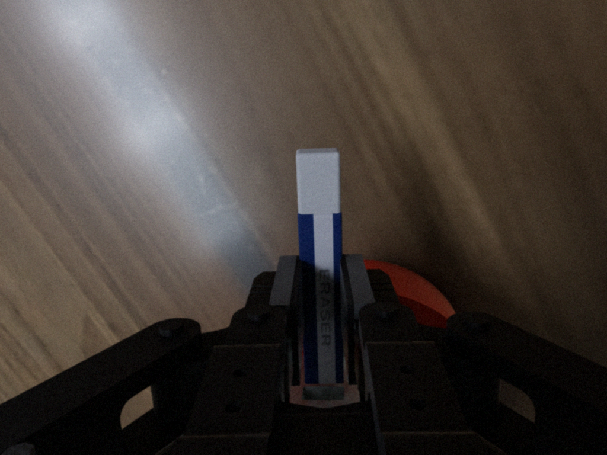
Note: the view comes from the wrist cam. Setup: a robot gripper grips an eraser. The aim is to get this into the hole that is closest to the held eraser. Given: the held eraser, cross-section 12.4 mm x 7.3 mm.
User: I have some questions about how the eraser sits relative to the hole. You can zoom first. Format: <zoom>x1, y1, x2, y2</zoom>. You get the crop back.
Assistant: <zoom>240, 230, 460, 450</zoom>
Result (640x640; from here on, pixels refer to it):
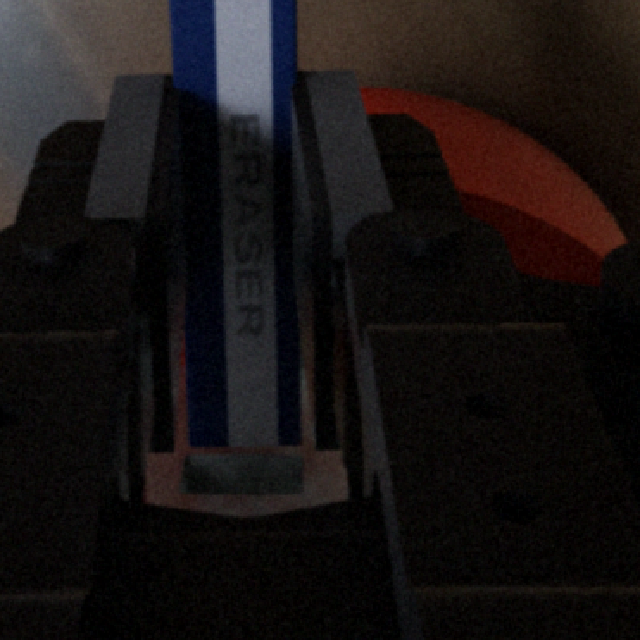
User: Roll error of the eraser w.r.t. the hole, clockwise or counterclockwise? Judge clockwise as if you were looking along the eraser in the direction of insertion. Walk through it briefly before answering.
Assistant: Across its leading end, its midline runs from (189, 429) to (300, 426)
Matched to the hole, that would run from (189, 427) to (300, 429)
So it's rolled about 4° counterclockwise
Answer: counterclockwise
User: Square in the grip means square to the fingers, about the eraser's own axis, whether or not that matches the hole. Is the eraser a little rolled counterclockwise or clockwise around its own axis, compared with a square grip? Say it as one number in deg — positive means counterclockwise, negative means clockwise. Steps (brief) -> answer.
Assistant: Across its leading end, its midline runs from (189, 429) to (300, 426)
Square in the fingers, that would run from (189, 429) to (300, 427)
So it's rolled about 0°
Answer: 0
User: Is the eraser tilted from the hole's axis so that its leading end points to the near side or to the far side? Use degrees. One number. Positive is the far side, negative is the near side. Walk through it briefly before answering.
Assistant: If it were straight, the eraser would be seen about 61° from end-on
It's seen about 52° from end-on
Its rear end leans 61 - 52 = 9° to the near side, so its leading end points to the far side
Answer: 9
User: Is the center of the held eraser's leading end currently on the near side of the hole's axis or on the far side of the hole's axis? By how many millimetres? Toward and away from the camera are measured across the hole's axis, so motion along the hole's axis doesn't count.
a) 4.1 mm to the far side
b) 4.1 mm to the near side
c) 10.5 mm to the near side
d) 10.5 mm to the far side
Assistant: a
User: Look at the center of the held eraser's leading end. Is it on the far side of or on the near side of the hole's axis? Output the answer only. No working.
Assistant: far side
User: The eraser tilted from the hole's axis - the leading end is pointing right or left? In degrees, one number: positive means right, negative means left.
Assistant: 0
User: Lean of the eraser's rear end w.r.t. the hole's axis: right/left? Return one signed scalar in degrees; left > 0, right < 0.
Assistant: 0
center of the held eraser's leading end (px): (244, 428)
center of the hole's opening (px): (241, 474)
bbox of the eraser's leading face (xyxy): [188, 406, 301, 450]
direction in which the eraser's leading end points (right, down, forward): [0.04, 0.93, 0.37]
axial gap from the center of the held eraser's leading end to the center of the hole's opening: 3.3 mm
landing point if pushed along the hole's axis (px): (245, 454)
